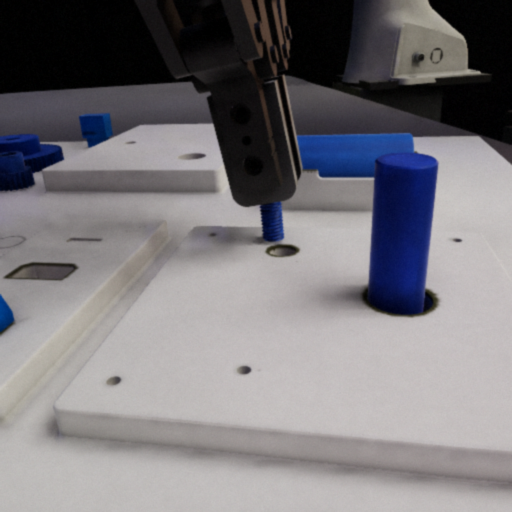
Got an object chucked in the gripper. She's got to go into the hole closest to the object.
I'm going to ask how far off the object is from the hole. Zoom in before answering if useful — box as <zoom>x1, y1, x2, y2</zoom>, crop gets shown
<zoom>230, 180, 330, 280</zoom>
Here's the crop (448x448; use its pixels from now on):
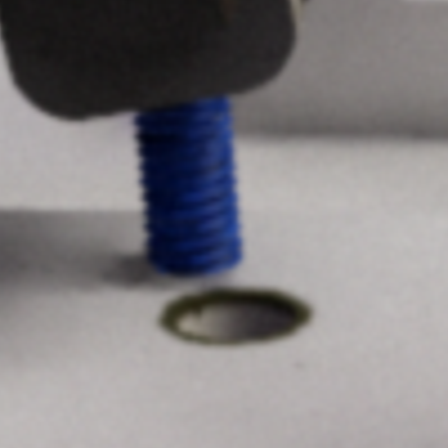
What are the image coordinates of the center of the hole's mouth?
(234, 315)
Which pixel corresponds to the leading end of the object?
(195, 261)
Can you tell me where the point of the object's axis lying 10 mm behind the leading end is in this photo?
(183, 148)
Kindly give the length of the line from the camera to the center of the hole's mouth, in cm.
17.9 cm
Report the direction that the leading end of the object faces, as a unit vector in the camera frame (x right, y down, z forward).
[0.11, 0.91, 0.41]
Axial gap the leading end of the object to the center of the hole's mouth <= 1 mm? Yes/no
Yes
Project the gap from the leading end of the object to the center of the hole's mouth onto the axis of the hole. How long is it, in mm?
0.8 mm
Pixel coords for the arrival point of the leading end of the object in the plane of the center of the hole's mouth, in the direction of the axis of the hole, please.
(195, 269)
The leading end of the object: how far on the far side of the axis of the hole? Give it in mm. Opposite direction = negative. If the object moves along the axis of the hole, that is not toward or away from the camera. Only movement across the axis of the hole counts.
9.8
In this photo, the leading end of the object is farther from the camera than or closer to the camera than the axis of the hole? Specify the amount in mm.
9.8 mm farther
